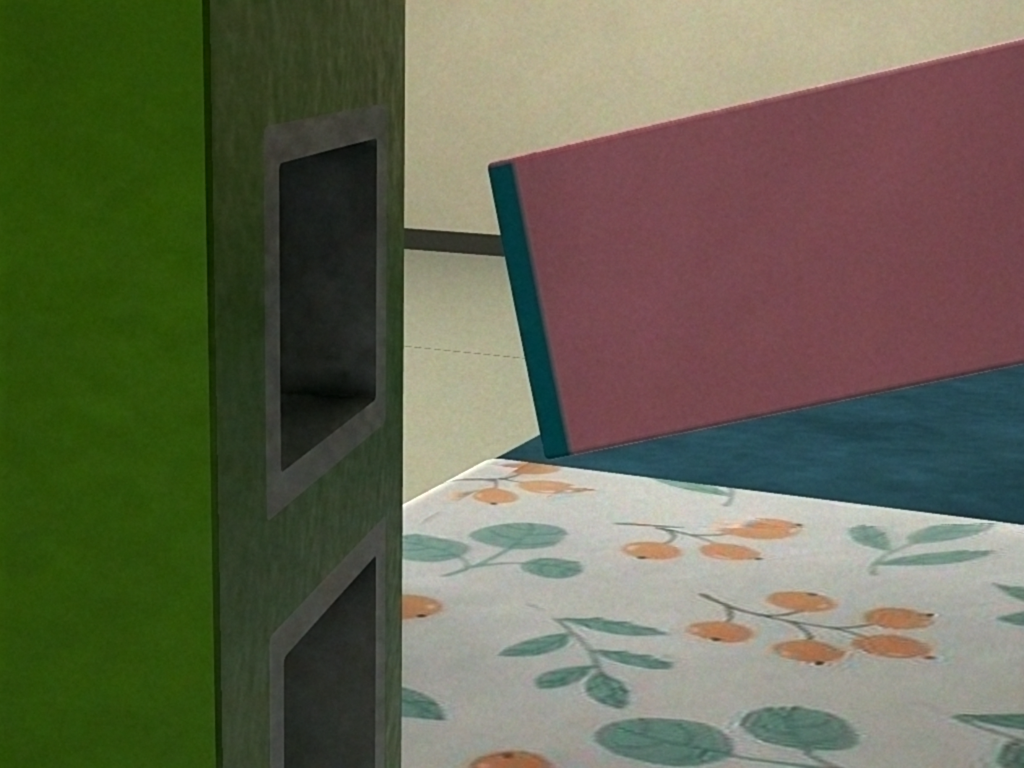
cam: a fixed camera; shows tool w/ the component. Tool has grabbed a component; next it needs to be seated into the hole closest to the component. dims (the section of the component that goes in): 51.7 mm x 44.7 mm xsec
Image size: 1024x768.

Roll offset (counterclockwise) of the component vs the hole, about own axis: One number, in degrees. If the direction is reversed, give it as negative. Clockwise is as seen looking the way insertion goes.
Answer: -8
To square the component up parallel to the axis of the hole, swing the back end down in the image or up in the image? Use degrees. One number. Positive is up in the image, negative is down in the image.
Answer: -15
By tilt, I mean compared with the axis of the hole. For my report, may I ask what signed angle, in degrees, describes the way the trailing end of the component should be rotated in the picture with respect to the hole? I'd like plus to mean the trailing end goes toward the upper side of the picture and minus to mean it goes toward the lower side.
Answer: -15°
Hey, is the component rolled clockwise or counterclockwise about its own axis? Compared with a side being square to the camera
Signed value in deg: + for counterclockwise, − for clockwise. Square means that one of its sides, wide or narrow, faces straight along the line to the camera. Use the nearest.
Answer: -1
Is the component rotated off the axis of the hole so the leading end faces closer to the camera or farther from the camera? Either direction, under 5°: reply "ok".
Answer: ok
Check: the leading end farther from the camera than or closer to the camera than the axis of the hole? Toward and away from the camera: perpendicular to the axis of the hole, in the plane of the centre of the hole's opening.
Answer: farther
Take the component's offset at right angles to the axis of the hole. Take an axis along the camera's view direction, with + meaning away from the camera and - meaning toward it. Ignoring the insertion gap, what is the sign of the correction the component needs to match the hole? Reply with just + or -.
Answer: -
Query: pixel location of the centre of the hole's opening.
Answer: x=332, y=293
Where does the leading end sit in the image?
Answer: x=542, y=309
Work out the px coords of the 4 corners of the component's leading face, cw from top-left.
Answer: x=480, y=161, x=540, y=182, x=593, y=432, x=543, y=461
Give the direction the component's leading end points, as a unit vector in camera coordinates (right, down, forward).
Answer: [-0.96, 0.20, 0.19]
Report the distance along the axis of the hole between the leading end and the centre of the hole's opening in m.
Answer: 0.0320 m
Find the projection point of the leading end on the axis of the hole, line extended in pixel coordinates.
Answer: x=531, y=302
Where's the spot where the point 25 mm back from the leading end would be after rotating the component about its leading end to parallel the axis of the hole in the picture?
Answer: x=698, y=317
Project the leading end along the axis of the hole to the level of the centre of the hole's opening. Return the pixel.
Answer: x=349, y=300
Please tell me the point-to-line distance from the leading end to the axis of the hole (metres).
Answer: 0.0098
